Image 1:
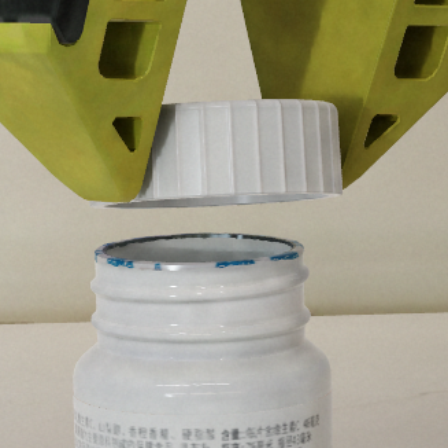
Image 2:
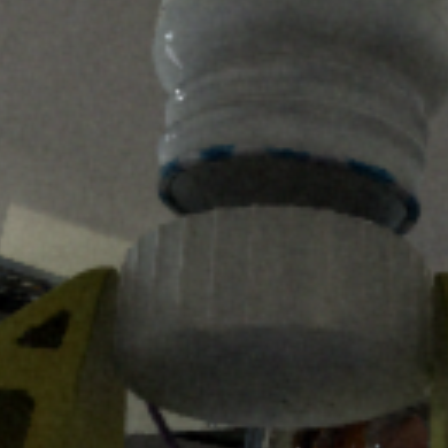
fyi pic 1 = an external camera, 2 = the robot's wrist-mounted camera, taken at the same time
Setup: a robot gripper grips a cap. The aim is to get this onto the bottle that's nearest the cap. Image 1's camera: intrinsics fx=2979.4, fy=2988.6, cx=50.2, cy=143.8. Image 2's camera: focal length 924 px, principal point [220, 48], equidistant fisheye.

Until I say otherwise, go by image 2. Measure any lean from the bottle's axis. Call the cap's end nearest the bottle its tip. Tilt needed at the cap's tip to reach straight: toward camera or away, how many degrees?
Toward, 9°
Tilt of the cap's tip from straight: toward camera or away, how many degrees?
Away, 9°
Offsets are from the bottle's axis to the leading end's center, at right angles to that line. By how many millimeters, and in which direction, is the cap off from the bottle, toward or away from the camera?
6 mm away from the camera
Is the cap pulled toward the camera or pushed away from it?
pushed
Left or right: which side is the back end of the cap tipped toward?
Right
